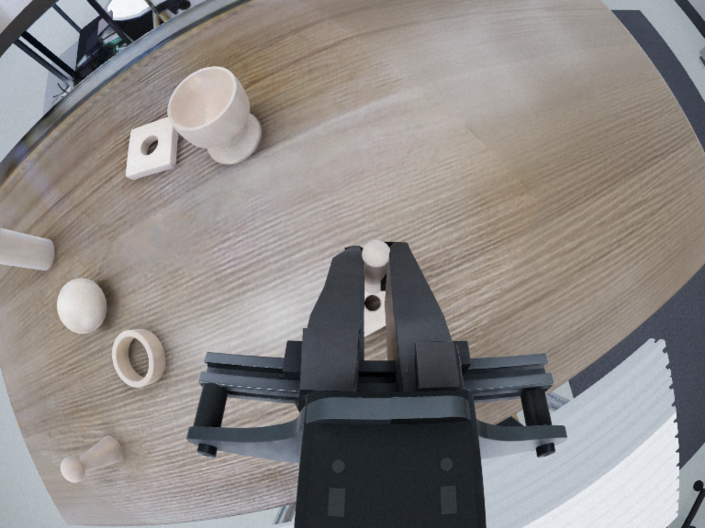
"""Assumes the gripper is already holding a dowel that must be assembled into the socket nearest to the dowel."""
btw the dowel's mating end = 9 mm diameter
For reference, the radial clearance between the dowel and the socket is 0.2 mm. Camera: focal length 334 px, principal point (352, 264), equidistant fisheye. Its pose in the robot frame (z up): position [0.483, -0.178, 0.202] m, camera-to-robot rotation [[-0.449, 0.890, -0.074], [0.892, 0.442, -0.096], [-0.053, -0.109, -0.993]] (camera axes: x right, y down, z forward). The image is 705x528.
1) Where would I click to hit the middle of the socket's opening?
(372, 303)
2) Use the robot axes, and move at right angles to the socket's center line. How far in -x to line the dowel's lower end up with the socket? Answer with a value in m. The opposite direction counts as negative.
-0.008
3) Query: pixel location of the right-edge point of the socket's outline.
(381, 303)
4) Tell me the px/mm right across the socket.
1.8
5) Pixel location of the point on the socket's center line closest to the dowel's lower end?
(373, 303)
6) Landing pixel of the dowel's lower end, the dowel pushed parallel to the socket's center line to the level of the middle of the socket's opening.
(372, 287)
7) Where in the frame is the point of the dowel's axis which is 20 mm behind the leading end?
(374, 274)
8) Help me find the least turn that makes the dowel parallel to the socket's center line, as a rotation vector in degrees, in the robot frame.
[-4, 8, 0]
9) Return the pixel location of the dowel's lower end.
(373, 284)
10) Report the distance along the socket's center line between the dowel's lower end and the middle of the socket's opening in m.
Hard to tell when looking along the axis: probably 0.021 to 0.041 m. A look from the side would help.
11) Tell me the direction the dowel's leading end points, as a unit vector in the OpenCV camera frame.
[0.05, 0.27, 0.96]
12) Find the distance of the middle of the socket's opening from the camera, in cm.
18.7 cm
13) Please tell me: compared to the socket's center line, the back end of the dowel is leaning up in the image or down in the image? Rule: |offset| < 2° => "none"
up
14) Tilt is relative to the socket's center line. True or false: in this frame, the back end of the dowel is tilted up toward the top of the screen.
True
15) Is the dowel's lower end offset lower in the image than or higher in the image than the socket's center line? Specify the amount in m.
0.009 m higher
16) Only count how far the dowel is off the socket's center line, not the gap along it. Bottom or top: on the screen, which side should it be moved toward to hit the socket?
bottom
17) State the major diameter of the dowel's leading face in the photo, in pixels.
20
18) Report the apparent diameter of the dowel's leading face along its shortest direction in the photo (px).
19
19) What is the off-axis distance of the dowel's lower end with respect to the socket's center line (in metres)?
0.009
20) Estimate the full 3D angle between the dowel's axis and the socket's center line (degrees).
9
